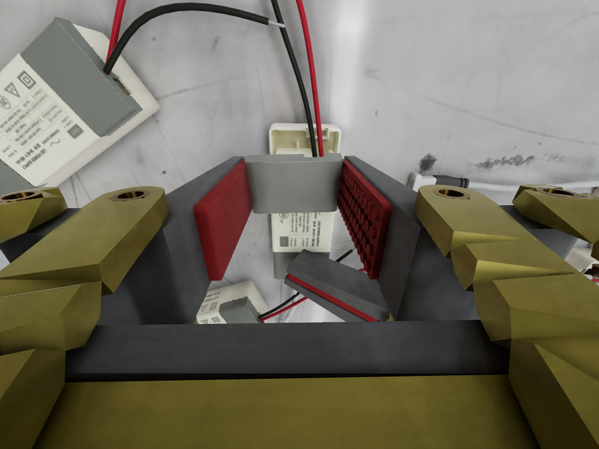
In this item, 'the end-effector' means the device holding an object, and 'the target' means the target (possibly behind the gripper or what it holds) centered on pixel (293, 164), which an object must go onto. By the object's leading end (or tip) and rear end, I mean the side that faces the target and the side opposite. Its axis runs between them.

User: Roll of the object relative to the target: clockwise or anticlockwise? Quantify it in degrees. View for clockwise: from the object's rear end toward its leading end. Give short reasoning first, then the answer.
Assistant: Across its leading end, its midline runs from [257, 175] to [330, 173]
Matched to the target, that would run from [257, 174] to [330, 175]
So it's rolled about 2° anticlockwise
Answer: Anticlockwise, 2°

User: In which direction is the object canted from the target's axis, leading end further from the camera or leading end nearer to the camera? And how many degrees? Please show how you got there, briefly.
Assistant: If it were straight, the object would be seen about 18° from end-on
It's seen about 26° from end-on
Its rear end leans 26 - 18 = 8° further from the camera, so its leading end points nearer to the camera
Answer: Nearer, 8°

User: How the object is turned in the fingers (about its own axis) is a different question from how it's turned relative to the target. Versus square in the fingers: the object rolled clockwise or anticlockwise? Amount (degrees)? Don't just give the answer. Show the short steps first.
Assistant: Across its leading end, its midline runs from [257, 175] to [330, 173]
Square in the fingers, that would run from [257, 175] to [330, 174]
So it's rolled about 1° anticlockwise
Answer: Anticlockwise, 1°
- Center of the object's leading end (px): [294, 174]
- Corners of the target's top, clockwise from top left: [275, 152], [312, 153], [311, 176], [275, 175]
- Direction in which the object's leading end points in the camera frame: [-0.03, -0.62, 0.79]
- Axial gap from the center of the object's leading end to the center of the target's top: 18.2 mm
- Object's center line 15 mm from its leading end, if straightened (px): [294, 185]
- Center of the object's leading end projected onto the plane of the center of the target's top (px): [293, 164]
